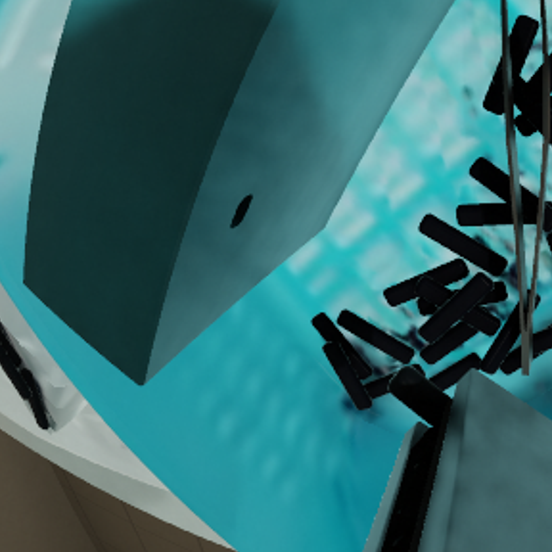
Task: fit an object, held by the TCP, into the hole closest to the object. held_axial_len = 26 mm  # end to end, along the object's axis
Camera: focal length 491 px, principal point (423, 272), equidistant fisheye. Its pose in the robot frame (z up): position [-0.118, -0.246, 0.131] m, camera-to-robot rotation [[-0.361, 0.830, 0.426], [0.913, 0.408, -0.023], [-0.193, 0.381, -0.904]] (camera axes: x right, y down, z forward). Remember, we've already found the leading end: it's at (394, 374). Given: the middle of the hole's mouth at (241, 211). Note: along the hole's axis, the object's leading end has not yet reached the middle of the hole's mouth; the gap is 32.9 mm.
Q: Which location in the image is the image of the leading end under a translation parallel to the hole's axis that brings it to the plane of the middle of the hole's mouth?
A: (213, 255)
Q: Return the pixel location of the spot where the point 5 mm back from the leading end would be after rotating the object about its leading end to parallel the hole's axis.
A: (423, 392)
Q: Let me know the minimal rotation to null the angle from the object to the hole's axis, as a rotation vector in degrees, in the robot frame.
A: [-7, 1, 4]
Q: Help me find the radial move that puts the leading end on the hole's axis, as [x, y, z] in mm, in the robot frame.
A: [-6.7, 1.1, -4.3]
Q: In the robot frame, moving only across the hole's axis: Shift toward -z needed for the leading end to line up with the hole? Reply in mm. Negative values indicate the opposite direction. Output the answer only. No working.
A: +4.3
